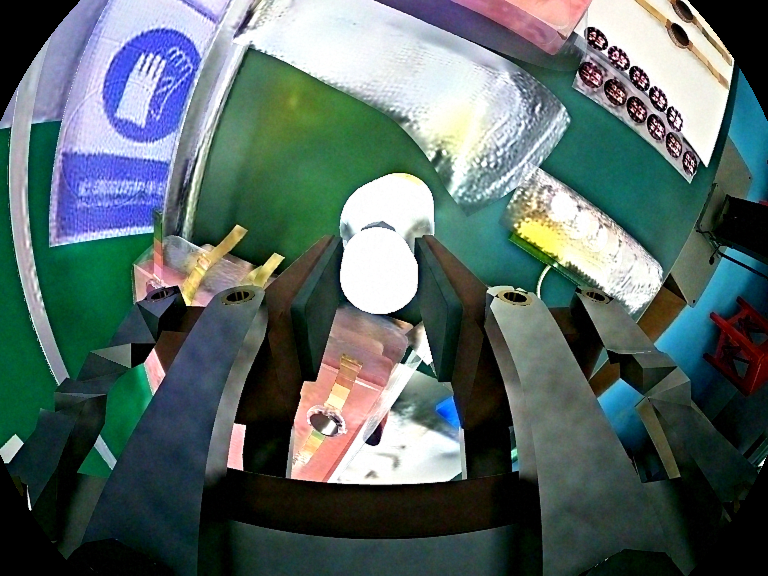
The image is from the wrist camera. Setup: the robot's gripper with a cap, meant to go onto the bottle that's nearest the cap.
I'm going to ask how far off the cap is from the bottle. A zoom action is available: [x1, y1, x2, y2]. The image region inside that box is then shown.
[290, 140, 480, 330]
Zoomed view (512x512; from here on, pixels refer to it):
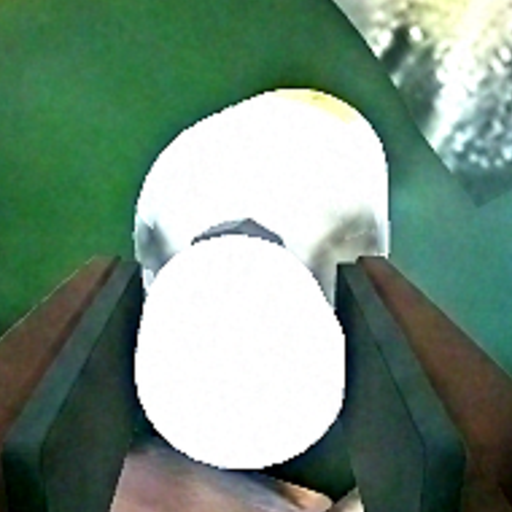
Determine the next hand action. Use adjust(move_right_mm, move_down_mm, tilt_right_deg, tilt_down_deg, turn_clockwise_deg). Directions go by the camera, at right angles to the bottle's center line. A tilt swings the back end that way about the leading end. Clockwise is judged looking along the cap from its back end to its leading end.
adjust(-14.9, 5.9, -14, 0, 0)
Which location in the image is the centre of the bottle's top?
[226, 280]
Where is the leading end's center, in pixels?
[235, 327]
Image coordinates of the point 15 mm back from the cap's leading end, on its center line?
[235, 362]
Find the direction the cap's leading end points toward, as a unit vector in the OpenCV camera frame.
[-0.02, -0.39, 0.92]
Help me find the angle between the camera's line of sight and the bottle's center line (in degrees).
20°
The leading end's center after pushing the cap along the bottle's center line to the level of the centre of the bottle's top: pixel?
[293, 257]
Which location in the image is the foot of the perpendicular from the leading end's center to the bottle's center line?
[143, 358]
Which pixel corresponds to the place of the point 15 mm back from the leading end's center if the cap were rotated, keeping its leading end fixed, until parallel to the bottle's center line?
[208, 360]
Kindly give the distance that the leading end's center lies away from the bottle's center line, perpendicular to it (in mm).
16.0 mm
